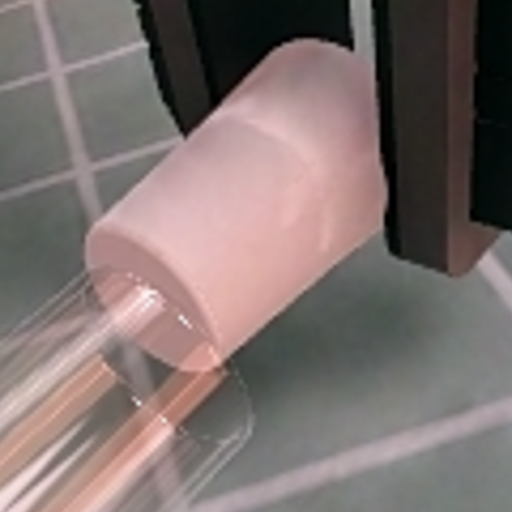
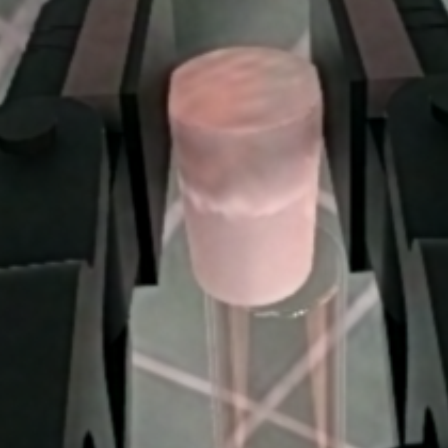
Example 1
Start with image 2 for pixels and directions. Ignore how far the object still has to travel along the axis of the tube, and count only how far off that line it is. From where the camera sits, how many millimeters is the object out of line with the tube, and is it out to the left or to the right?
3.1 mm, to the left
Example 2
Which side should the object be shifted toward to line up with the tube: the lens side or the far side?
the far side
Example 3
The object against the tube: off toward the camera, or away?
toward the camera
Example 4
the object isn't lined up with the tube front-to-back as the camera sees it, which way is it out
forward, toward the camera
